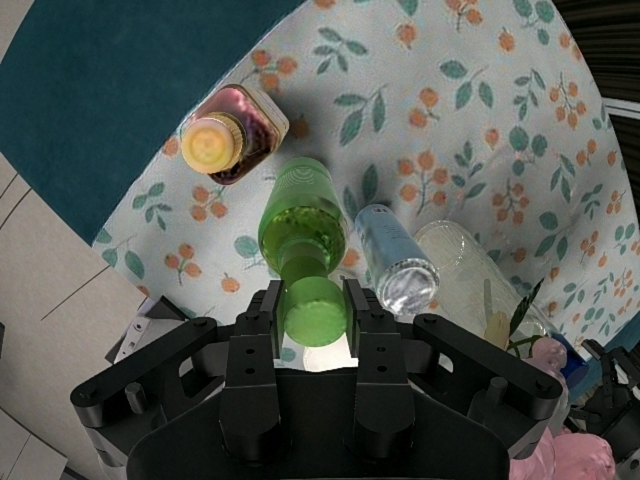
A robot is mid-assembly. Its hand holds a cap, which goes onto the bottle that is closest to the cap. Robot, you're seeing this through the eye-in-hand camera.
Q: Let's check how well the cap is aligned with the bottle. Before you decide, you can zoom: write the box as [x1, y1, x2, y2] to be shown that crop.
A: [230, 220, 360, 350]
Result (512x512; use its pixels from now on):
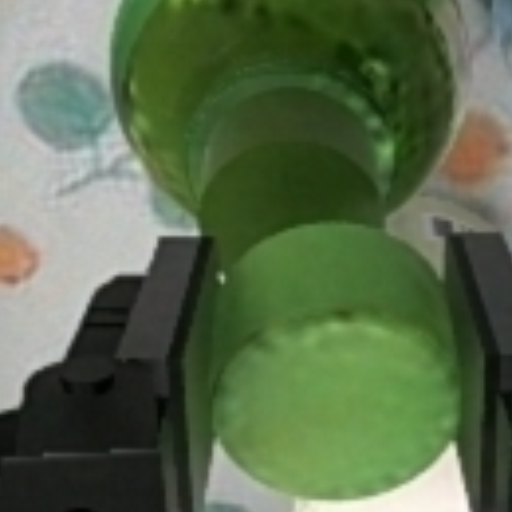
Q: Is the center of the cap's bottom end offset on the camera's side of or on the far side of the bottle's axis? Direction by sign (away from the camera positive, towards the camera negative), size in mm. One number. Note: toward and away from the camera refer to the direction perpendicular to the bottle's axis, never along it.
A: 0
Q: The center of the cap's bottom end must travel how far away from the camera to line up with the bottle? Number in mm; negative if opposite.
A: 0
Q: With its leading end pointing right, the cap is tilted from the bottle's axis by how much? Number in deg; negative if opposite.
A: -0.6
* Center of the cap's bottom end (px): [331, 322]
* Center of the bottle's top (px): [291, 223]
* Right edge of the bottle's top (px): [385, 221]
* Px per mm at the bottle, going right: 7.2
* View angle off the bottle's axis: 30.7°
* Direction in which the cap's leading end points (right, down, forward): [-0.06, -0.42, 0.91]
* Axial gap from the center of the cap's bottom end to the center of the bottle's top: 24 mm
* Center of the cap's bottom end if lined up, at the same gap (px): [291, 321]
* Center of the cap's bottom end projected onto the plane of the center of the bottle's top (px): [326, 224]
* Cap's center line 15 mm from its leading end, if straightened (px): [335, 397]
